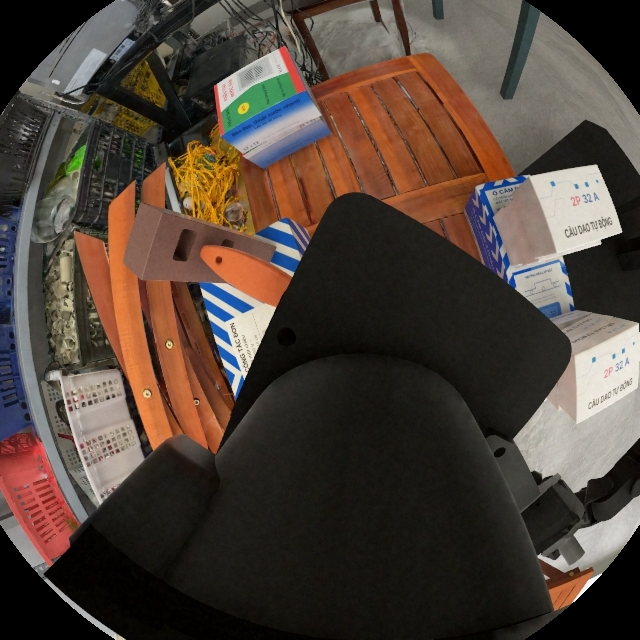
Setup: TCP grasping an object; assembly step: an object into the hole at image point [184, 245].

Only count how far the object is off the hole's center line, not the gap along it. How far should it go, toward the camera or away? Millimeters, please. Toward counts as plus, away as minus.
+13.7 mm

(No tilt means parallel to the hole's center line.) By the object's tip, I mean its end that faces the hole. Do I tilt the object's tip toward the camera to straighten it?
No.

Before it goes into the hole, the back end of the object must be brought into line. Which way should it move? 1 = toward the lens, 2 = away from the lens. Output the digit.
1
